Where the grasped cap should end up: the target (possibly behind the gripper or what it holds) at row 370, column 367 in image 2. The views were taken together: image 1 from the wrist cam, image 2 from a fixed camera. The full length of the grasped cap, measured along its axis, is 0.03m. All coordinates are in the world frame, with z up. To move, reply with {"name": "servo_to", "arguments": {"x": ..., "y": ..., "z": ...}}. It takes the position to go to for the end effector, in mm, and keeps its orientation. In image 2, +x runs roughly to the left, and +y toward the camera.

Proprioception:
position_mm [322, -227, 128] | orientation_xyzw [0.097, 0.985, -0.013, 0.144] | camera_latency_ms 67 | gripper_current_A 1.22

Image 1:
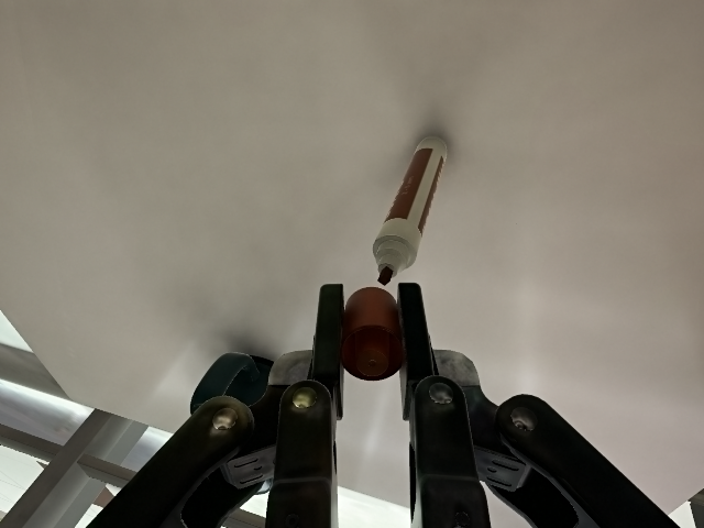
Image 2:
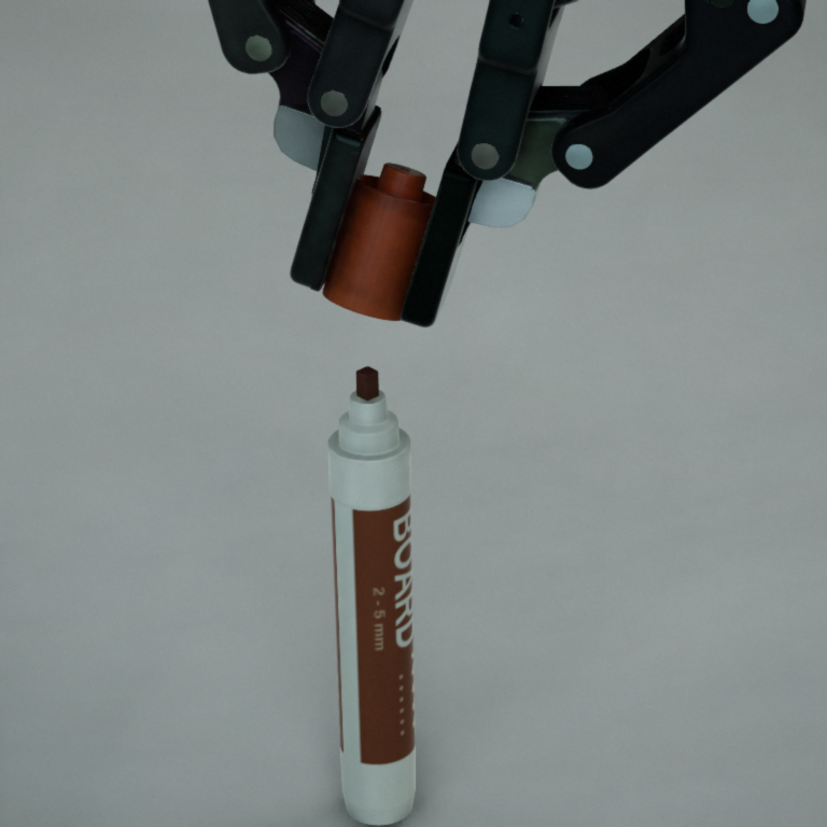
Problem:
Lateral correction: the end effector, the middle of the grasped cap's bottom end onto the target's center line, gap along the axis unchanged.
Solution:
{"name": "servo_to", "arguments": {"x": 322, "y": -227, "z": 128}}
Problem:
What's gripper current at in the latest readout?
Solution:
1.22 A
